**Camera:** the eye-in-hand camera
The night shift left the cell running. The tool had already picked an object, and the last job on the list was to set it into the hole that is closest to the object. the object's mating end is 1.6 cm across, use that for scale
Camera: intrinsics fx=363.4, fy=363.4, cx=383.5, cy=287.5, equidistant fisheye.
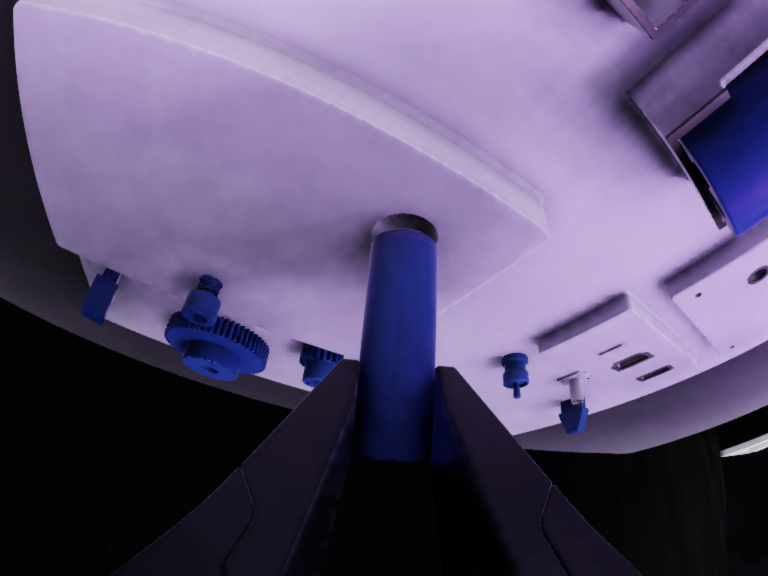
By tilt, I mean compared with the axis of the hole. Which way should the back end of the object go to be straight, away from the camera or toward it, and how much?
Toward the camera, 8.0 degrees.

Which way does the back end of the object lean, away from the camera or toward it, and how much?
Away from the camera, 8.0 degrees.

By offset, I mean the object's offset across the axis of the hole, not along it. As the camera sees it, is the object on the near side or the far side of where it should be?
the near side

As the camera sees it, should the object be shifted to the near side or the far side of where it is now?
the far side
